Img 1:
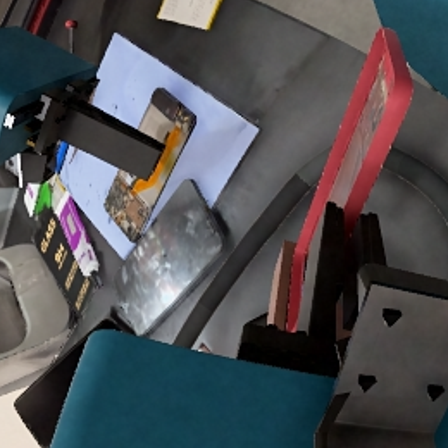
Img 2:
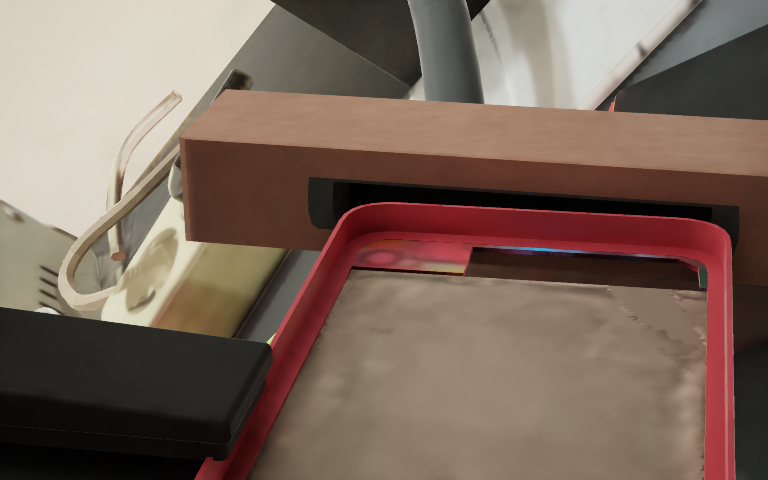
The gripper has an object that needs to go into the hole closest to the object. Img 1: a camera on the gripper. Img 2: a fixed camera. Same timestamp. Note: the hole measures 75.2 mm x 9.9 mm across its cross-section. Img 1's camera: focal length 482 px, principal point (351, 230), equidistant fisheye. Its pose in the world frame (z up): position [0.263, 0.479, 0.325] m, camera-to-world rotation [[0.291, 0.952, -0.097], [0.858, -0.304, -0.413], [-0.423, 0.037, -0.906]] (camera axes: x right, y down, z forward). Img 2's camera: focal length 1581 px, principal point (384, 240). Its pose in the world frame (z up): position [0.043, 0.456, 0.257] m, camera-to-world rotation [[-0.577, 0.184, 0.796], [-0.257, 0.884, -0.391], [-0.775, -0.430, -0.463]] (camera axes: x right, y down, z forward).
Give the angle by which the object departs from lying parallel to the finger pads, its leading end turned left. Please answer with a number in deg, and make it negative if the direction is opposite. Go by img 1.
0.1
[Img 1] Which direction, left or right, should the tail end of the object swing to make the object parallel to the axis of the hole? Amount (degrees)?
0.5° left
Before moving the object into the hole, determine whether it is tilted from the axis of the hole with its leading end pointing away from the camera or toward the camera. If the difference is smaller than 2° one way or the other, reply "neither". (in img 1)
neither
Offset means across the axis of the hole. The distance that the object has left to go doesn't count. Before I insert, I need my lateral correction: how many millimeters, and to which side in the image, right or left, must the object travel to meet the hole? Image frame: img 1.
3.7 mm, right
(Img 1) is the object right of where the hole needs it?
no
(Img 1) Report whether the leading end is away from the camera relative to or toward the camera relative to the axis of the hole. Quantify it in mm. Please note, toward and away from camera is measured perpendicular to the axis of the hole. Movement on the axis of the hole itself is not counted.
4.2 mm away
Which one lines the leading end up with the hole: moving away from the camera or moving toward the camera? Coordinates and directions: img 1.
Toward
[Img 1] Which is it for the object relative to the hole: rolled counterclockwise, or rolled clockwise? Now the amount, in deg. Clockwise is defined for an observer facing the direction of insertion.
0.6° counterclockwise
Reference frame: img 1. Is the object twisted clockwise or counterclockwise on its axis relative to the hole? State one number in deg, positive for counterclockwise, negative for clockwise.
0.6
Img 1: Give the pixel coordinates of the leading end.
(295, 299)
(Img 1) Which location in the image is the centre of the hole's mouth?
(295, 318)
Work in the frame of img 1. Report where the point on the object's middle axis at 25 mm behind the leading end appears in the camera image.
(306, 270)
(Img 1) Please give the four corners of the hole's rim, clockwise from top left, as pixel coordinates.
(291, 269), (307, 272), (299, 375), (280, 371)
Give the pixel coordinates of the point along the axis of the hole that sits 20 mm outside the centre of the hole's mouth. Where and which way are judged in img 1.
(303, 296)
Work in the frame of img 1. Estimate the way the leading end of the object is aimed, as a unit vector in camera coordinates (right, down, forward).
[-0.33, 0.72, 0.61]
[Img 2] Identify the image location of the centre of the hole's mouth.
(517, 217)
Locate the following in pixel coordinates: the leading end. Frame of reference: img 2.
(536, 226)
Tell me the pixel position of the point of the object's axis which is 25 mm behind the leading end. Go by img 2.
(521, 282)
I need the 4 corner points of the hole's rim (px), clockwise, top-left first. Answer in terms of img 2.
(332, 181), (713, 207), (709, 254), (333, 226)
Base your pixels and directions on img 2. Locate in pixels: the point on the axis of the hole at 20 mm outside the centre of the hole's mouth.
(503, 257)
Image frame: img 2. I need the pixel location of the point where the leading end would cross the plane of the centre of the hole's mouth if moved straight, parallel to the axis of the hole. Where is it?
(542, 206)
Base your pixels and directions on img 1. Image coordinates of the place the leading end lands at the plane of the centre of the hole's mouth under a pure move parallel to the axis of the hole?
(291, 310)
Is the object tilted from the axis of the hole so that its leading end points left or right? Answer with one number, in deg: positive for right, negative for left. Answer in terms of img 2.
-1.2
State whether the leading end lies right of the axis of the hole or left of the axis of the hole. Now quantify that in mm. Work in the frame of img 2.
4.0 mm right
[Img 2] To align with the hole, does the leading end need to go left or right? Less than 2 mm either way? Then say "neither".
Left
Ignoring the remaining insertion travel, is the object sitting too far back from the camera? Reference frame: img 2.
No.
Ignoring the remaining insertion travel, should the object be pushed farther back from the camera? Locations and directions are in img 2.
Yes.
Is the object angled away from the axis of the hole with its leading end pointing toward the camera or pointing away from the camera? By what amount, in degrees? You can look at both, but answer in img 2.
0.4° toward
